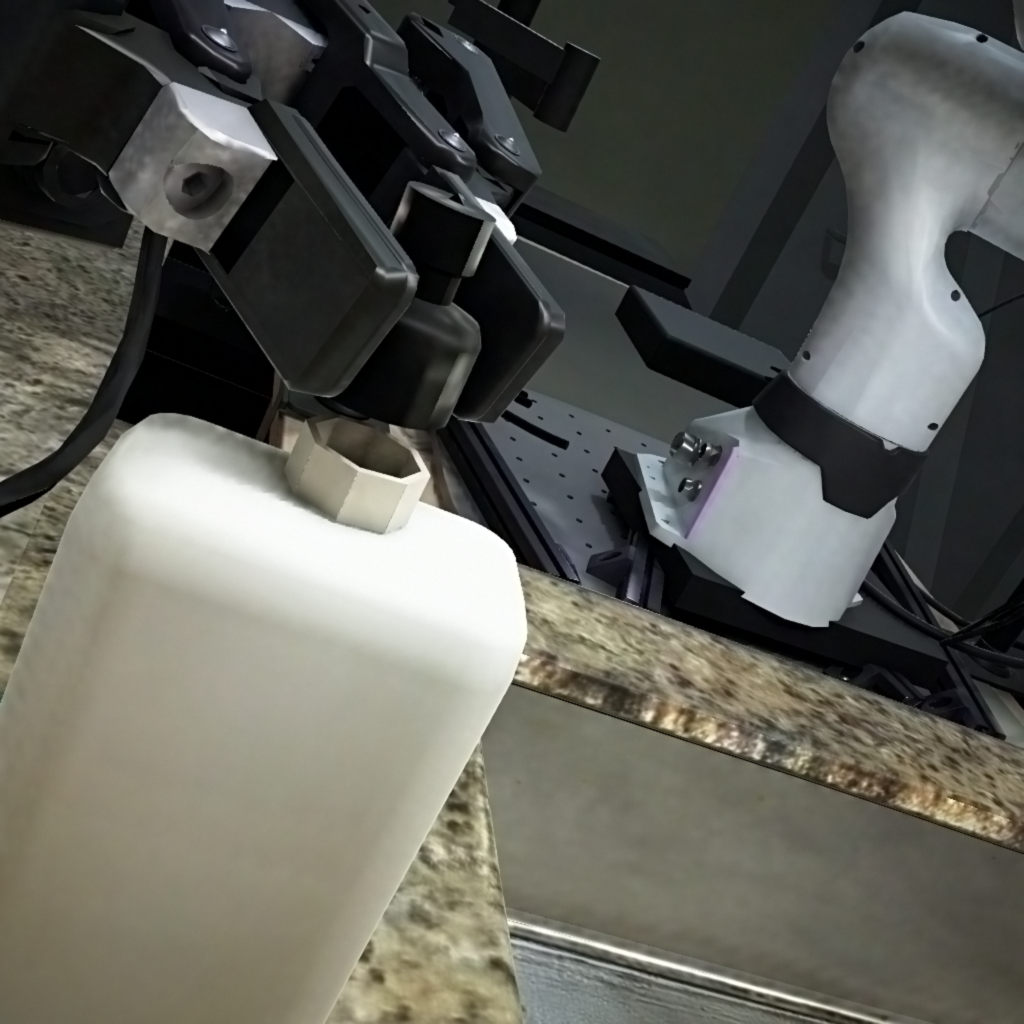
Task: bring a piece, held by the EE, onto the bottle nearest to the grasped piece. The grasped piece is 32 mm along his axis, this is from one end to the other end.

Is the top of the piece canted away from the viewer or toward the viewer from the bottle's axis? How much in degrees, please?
away, 1°
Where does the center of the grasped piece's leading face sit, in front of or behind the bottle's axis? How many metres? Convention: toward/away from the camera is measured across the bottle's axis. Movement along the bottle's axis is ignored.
behind, 0.0013 m
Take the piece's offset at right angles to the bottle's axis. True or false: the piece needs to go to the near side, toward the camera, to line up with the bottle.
True
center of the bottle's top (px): (368, 447)
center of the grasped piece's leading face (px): (372, 395)
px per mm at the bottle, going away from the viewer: 2.5
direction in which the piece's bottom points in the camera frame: [-0.41, 0.85, 0.35]
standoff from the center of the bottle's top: 0.0071 m
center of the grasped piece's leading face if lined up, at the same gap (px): (387, 405)
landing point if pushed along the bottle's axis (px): (353, 437)
